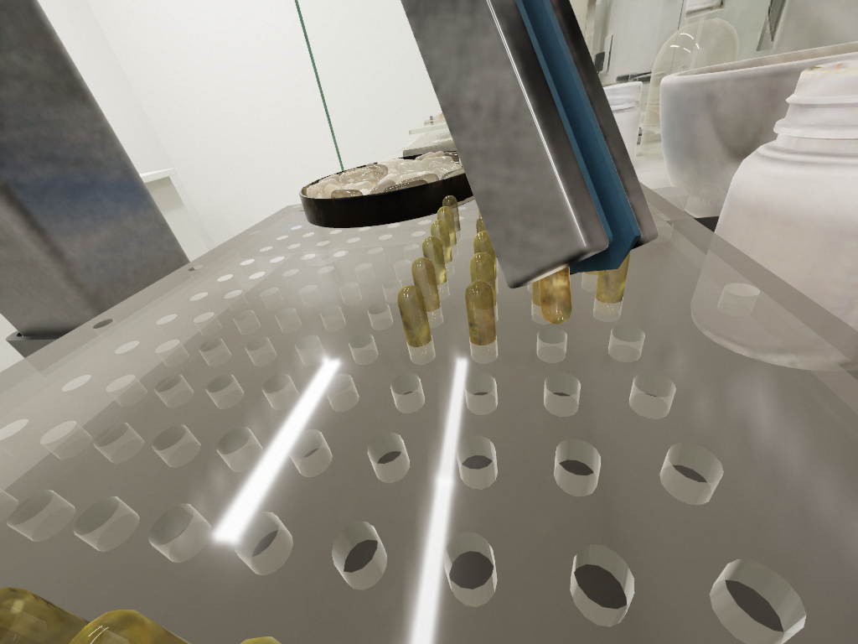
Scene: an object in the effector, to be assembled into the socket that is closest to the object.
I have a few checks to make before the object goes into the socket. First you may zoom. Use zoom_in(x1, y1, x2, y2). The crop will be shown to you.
zoom_in(500, 250, 620, 370)
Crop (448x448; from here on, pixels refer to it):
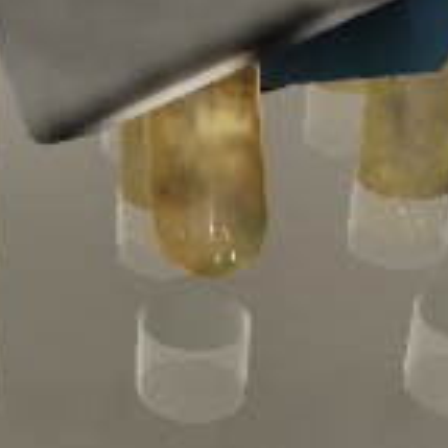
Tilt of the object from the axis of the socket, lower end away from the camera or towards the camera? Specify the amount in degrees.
towards, 22 degrees
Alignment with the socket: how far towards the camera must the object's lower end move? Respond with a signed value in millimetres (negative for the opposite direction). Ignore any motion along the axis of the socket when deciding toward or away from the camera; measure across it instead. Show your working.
Lower end at (214, 278), socket at (193, 318)
Gap along the axis ≈ 3.9 mm
Pushed straight in, it lands at (211, 333)
Its miss has a component of 13.6 px towards the camera
Scale that way ≈ 10.02 px/mm
Offset = 13.6 / 10.02 = 1.4 mm
Answer: -1.4
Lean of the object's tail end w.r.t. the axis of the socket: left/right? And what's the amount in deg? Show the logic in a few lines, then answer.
Lower end at (214, 278)
10 mm back along its center line: (201, 103)
If it were straight, that would be at (222, 122)
The difference has a component of 22.6 px left
At about 19.59 px/mm, that's 22.6 / 19.59 = 1.2 mm
Its tail end leans asin(1.2 / 10) = 7° that way, so its lower end points right
Answer: left, 7 degrees
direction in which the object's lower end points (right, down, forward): [0.14, 0.98, 0.17]
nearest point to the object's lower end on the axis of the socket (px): (196, 264)
